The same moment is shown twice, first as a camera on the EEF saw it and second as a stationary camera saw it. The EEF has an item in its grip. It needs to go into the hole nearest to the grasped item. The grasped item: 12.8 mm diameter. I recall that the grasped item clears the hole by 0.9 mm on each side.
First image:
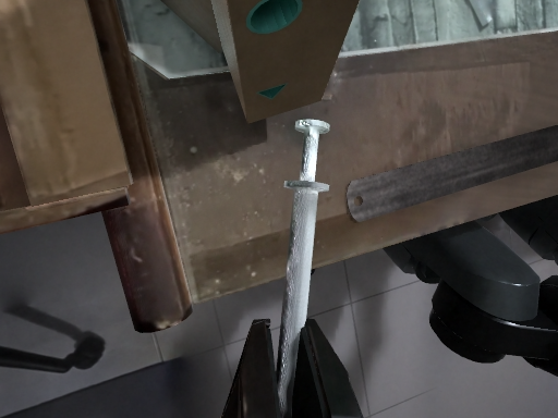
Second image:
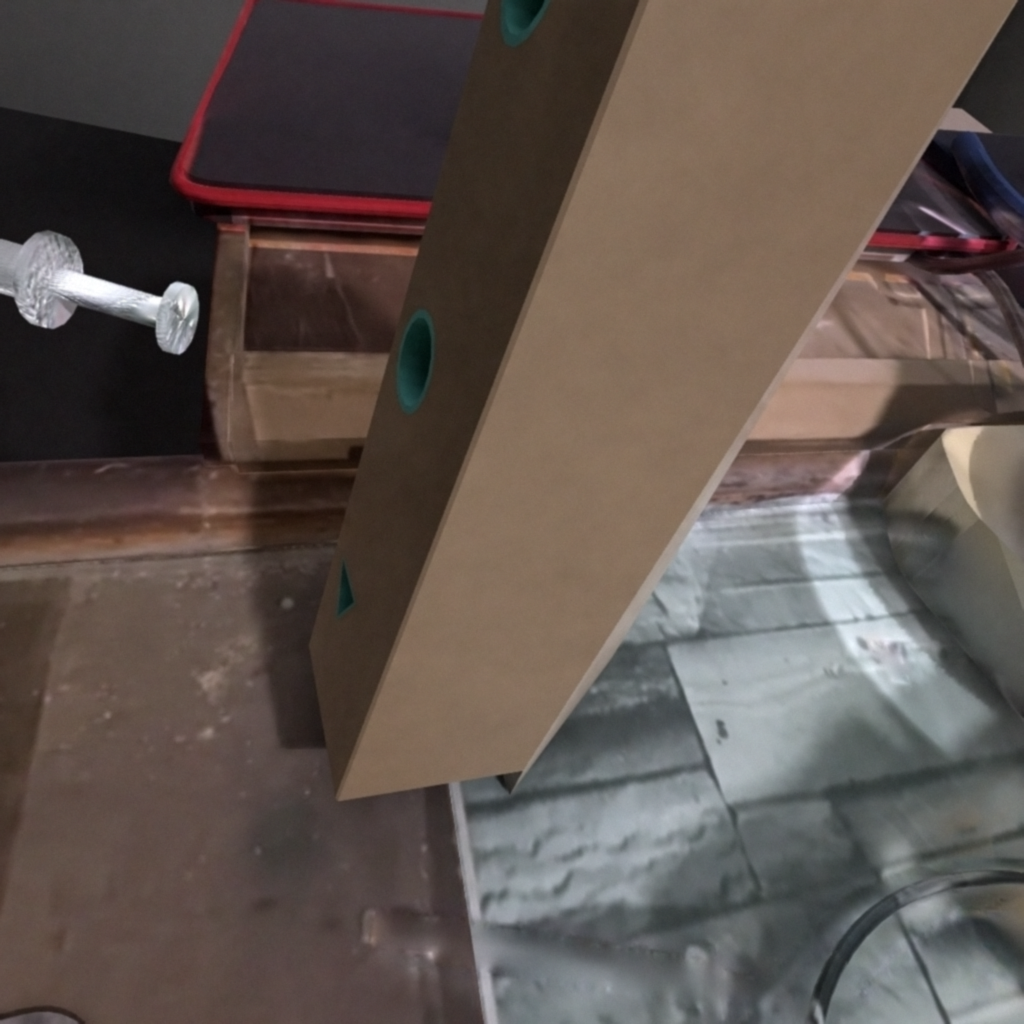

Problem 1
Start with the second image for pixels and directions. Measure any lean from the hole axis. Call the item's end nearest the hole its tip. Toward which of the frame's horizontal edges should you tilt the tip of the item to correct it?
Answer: Toward the top edge
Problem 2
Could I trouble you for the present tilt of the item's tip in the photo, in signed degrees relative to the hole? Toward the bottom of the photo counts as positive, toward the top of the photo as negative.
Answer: +6.4°
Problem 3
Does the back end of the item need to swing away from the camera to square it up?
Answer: No
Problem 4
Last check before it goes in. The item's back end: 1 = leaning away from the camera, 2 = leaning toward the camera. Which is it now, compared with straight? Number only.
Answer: 1
